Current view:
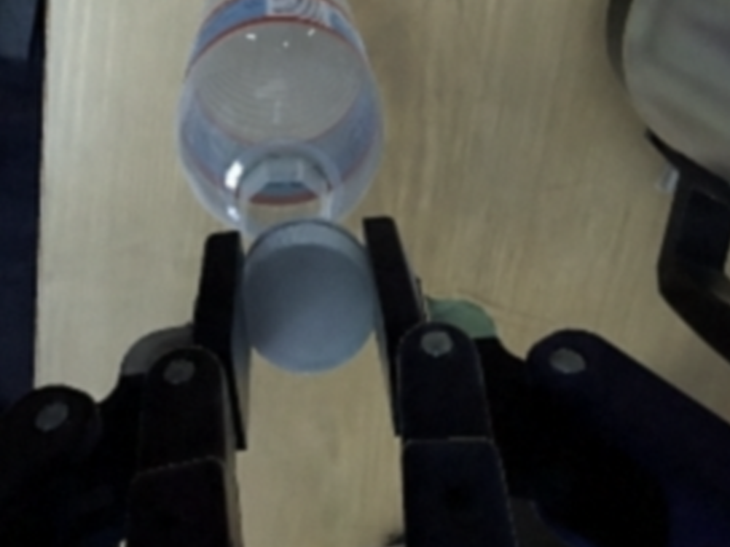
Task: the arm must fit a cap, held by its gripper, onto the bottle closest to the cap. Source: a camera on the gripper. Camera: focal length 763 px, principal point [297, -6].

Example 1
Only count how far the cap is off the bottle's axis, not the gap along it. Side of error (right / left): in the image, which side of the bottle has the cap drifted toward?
Right
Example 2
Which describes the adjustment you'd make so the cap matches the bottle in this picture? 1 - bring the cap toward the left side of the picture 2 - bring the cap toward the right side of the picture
1
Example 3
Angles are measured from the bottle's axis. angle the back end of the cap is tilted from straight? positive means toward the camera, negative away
+13°
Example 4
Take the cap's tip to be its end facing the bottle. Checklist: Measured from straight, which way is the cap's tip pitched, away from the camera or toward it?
The tip is pitched 13° away from the camera.
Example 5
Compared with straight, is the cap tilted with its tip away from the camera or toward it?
It's tilted with its tip away from the camera.
